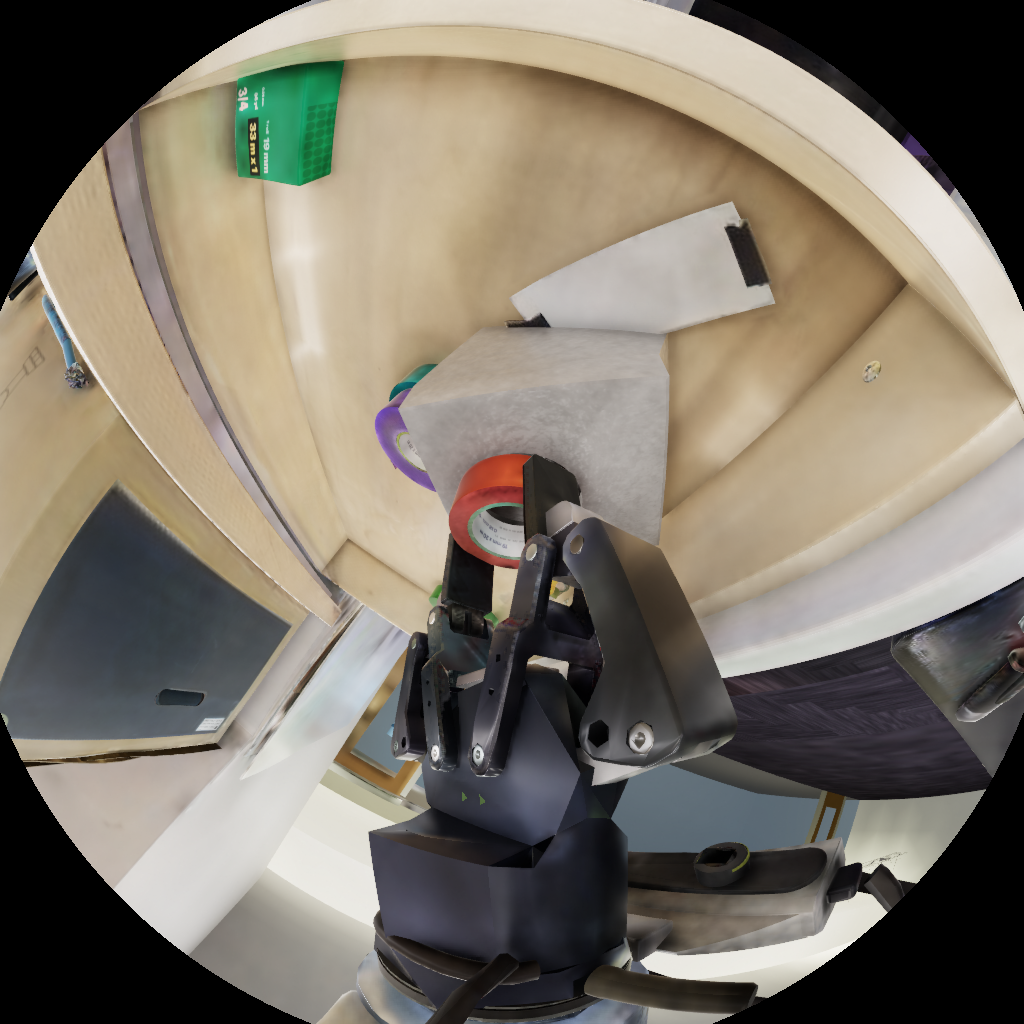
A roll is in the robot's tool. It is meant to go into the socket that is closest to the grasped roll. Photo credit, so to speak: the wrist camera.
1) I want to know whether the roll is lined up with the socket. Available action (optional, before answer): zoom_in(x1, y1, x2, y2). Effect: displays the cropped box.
zoom_in(400, 380, 650, 630)
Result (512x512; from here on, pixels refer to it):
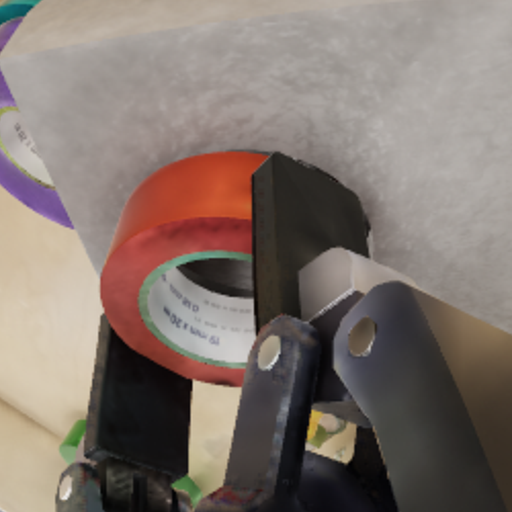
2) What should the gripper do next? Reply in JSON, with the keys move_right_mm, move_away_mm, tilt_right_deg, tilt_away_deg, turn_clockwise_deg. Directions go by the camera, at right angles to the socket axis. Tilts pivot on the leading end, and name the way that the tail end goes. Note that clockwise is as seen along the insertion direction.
{"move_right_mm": 2.2, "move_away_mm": 0.7, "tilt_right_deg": 0, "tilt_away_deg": 0, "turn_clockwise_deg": 0}
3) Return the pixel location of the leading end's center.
[240, 247]
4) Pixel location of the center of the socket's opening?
[250, 247]
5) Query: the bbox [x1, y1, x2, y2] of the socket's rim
[128, 149, 373, 327]
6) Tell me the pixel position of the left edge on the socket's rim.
[127, 228]
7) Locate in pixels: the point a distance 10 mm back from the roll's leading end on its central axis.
[234, 281]
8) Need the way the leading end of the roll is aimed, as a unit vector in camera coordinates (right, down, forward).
[0.12, -0.73, 0.67]
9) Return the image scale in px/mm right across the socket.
4.7
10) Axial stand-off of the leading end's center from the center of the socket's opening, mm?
0.9 mm
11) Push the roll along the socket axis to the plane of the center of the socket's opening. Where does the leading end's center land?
[240, 244]
